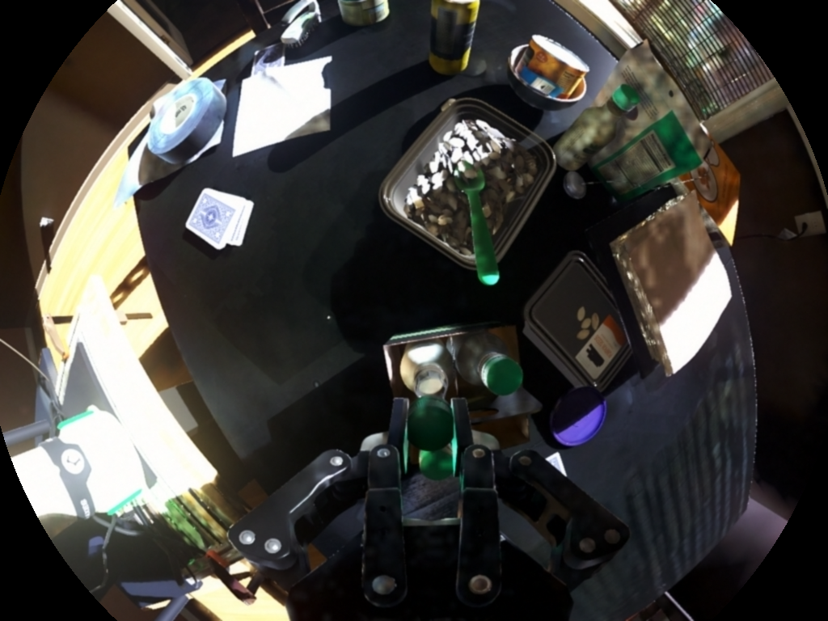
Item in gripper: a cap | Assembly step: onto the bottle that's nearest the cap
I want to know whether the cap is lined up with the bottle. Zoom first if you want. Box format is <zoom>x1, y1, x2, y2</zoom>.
<zoom>360, 340, 480, 460</zoom>
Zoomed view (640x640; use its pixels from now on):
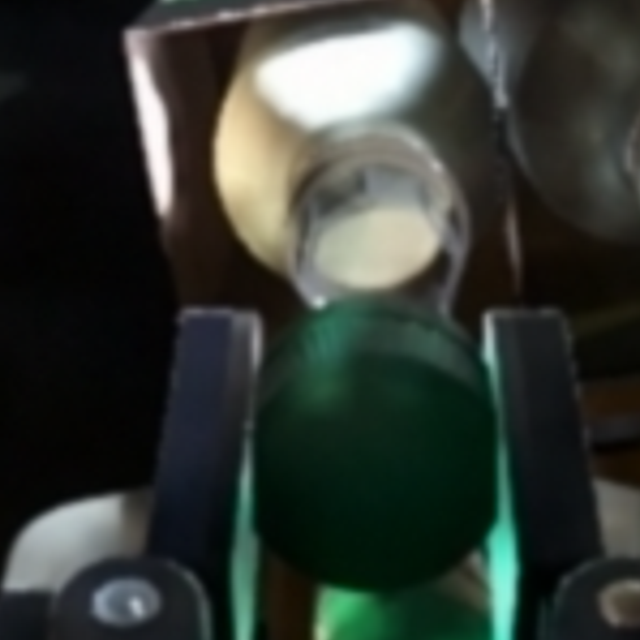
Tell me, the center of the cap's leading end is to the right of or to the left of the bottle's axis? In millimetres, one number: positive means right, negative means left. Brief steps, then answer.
Leading end at [371, 407], bottle at [381, 271]
Gap along the axis ≈ 36.0 mm
Pushed straight on, it lands at [360, 301]
Its miss has a component of 25.0 px left
Scale that way ≈ 8.14 px/mm
Offset = 25.0 / 8.14 = 3.1 mm
Answer: -3.1
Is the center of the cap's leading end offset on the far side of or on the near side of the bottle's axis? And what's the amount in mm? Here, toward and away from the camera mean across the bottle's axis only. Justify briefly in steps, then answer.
Leading end at [371, 407], bottle at [381, 271]
Gap along the axis ≈ 36.0 mm
Pushed straight on, it lands at [360, 301]
Its miss has a component of 26.1 px to the far side
Scale that way ≈ 7.67 px/mm
Offset = 26.1 / 7.67 = 3.4 mm
Answer: Far side, 3.4 mm
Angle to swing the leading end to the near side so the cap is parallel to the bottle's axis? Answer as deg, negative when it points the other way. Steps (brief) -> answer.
Leading end at [371, 407]
10 mm back along its center line: [372, 448]
If it were straight, that would be at [375, 444]
The difference has a component of 3.8 px to the far side
At about 9.43 px/mm, that's 3.8 / 9.43 = 0.4 mm
Its back end leans asin(0.4 / 10) = 2° that way, so its leading end points to the near side
Answer: -2
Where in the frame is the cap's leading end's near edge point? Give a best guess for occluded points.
[356, 293]
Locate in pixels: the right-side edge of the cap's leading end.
[494, 391]
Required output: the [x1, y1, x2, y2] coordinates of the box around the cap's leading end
[248, 293, 495, 513]
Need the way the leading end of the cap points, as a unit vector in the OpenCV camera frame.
[0.04, -0.06, 1.00]
